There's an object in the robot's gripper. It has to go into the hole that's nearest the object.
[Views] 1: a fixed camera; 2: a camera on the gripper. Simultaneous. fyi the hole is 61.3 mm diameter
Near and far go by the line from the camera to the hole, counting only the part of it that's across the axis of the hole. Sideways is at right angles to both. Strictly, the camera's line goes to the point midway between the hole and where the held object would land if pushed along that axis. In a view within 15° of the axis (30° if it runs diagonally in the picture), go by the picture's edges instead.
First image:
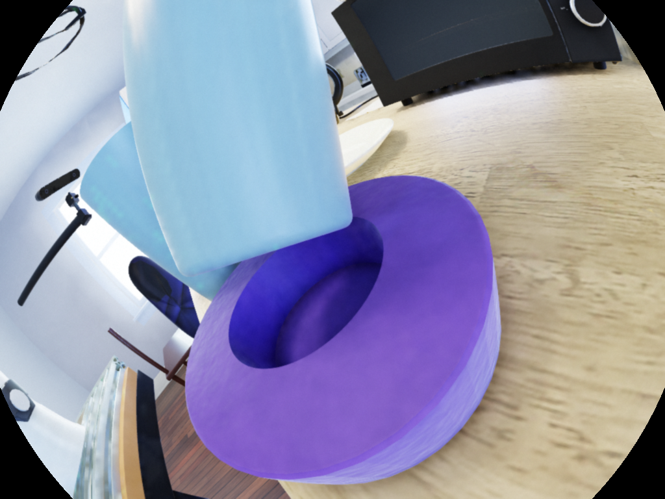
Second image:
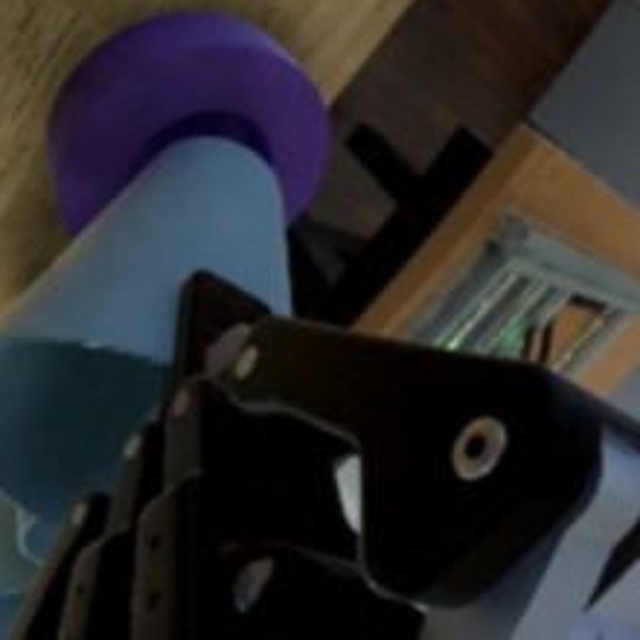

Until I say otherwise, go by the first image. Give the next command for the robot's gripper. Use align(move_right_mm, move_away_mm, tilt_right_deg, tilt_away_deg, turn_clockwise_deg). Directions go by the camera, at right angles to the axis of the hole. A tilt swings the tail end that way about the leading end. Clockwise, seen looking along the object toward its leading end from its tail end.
align(-0.2, 0.3, -25, -19, 0)
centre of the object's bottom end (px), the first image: [268, 251]
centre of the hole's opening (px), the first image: [294, 280]
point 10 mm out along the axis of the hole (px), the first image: [275, 259]
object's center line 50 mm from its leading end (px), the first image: [230, 106]
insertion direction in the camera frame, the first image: [0.53, 0.69, 0.48]
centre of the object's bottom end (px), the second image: [213, 196]
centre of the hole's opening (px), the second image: [201, 176]
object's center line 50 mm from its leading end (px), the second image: [184, 276]
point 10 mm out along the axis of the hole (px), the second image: [209, 191]
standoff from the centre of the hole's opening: 14 mm
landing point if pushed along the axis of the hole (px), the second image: [201, 175]
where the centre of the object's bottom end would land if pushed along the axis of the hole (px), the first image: [295, 280]
